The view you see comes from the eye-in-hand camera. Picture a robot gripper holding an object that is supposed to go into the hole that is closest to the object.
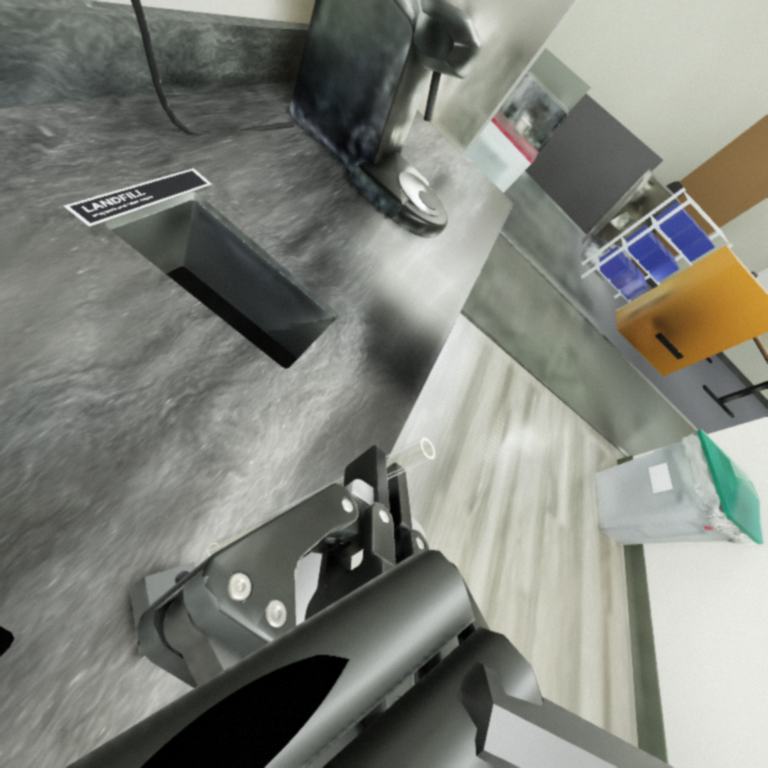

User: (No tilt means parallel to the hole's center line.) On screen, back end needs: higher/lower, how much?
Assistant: Higher, 9.3°
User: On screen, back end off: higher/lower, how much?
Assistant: Lower, 9.3°
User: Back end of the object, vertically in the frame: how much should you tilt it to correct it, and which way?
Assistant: 9.3°, up
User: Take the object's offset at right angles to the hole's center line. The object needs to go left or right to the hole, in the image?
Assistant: Left
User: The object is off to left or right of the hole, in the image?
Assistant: Right
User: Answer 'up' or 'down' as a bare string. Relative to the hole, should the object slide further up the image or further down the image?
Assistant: down
